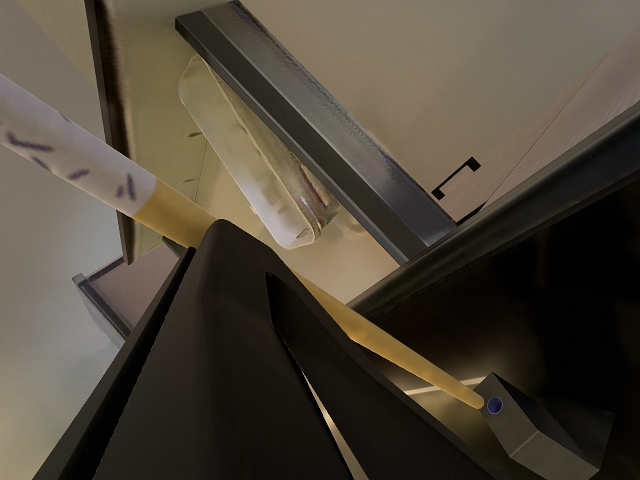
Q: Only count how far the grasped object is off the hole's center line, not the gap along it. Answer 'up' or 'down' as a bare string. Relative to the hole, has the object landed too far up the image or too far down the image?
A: down
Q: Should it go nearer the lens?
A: Yes
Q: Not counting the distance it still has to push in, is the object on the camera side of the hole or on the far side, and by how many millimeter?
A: On the far side, 4 mm.
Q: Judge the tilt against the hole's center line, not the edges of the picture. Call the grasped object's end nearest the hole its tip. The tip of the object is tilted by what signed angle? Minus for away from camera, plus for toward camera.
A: -20°
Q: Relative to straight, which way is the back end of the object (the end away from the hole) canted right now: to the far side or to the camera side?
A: Camera side
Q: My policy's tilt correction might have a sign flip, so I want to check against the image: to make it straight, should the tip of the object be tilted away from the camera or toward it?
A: The tip should be tilted toward the camera.
